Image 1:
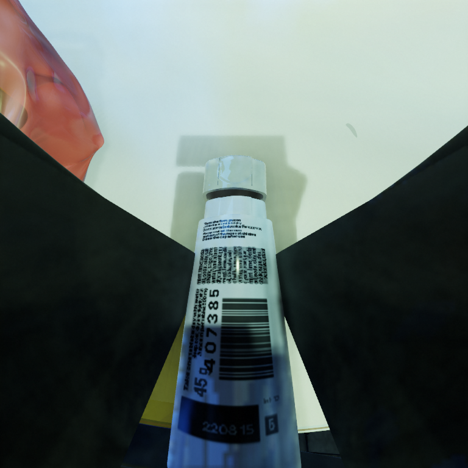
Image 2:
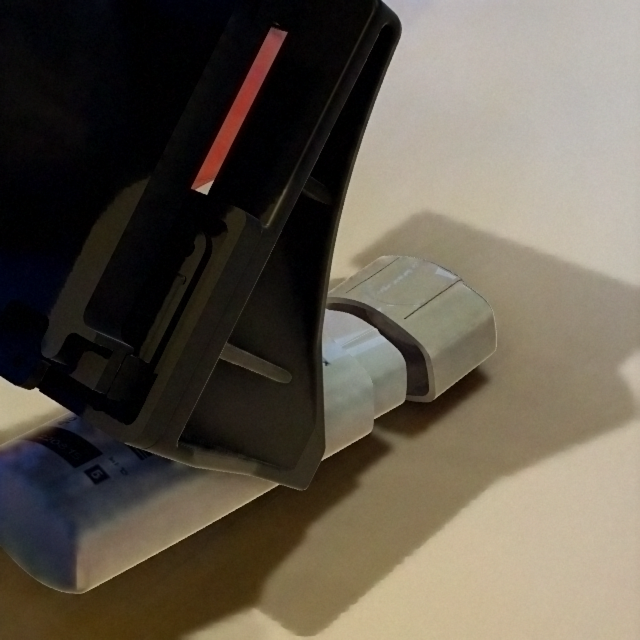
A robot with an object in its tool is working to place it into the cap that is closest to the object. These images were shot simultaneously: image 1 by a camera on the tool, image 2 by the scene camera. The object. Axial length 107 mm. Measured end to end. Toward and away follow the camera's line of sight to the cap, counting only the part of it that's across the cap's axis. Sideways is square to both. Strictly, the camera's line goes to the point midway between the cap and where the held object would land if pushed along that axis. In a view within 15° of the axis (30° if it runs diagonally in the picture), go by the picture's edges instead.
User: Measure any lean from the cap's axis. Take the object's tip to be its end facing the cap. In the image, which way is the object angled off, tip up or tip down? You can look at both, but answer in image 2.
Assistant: Tip down

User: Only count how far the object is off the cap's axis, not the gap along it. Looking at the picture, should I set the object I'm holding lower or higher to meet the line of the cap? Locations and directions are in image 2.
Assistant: lower

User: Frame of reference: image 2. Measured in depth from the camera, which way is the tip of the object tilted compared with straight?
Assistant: Away from the camera

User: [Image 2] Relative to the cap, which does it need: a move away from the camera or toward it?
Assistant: away

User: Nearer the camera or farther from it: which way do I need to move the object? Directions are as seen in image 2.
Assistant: Farther from it.

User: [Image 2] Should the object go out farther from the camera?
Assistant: Yes
